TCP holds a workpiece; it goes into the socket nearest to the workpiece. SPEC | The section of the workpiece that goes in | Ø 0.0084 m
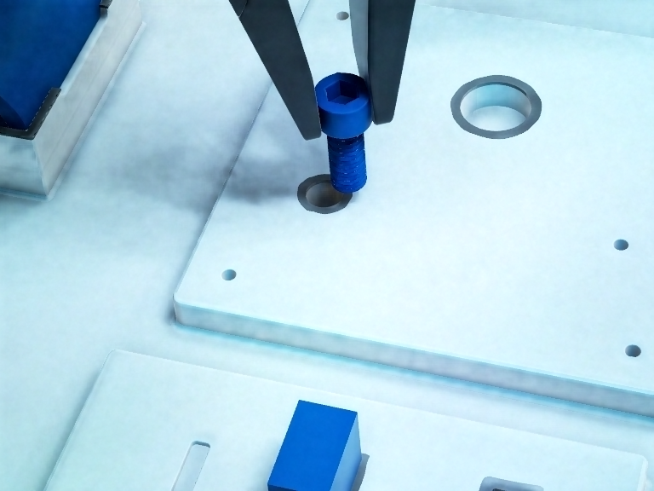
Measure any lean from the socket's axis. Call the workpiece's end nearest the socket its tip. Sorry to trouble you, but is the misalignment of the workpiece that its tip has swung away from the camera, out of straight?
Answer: Yes
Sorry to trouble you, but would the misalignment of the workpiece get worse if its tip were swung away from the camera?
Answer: Yes
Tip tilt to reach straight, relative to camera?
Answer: 2.6° toward the camera.
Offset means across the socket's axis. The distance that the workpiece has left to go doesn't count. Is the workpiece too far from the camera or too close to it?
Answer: Too close to the camera, by 1.8 mm.
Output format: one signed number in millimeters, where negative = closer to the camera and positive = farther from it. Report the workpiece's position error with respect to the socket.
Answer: -1.8
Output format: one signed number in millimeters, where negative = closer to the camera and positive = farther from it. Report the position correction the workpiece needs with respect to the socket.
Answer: 1.8
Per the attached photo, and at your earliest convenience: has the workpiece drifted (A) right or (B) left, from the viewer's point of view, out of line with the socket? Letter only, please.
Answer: A
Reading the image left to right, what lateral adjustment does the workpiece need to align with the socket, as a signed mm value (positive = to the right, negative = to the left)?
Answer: -5.8 mm
